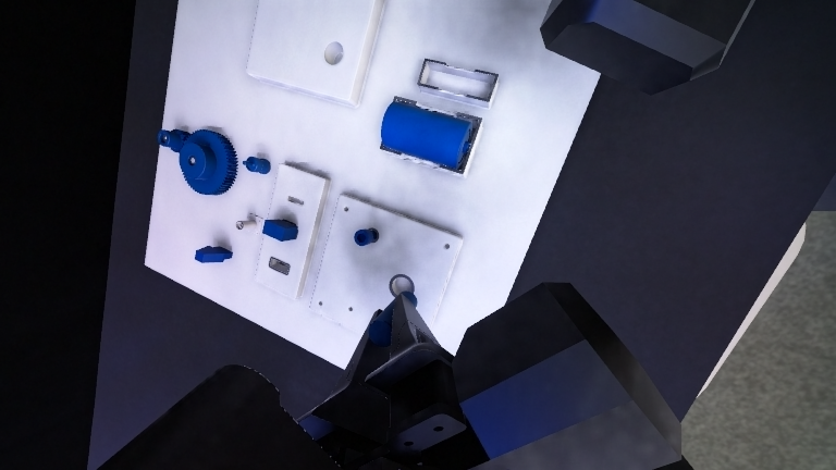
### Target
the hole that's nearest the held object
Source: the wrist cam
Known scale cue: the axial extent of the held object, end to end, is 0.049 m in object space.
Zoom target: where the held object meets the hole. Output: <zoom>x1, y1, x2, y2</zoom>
<zoom>340, 250, 450, 360</zoom>
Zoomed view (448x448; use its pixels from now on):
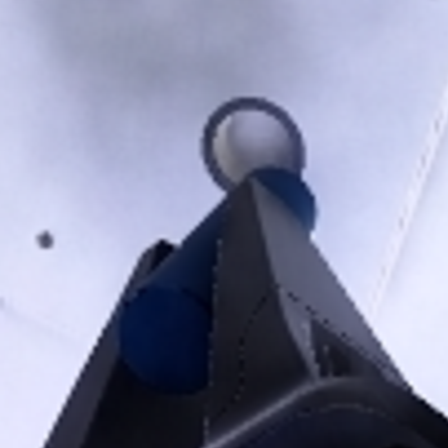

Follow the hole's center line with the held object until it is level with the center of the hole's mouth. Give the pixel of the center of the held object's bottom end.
(304, 173)

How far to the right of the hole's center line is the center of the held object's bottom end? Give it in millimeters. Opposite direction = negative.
10.8

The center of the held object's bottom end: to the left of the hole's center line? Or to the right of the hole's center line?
right

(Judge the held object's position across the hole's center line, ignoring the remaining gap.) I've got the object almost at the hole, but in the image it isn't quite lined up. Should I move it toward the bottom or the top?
top

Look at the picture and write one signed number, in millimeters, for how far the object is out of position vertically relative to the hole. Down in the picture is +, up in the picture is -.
+3.8 mm

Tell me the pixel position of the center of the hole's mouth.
(252, 150)

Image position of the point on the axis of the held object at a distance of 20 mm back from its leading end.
(239, 253)

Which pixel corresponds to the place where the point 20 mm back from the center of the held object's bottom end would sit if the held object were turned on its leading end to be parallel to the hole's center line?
(239, 251)

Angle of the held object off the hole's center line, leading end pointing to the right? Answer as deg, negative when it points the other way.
0

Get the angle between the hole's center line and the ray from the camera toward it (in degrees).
25

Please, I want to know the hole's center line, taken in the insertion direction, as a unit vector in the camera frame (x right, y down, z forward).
[0.25, -0.10, 0.96]

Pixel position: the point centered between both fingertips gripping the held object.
(215, 234)

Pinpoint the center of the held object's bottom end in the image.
(275, 208)
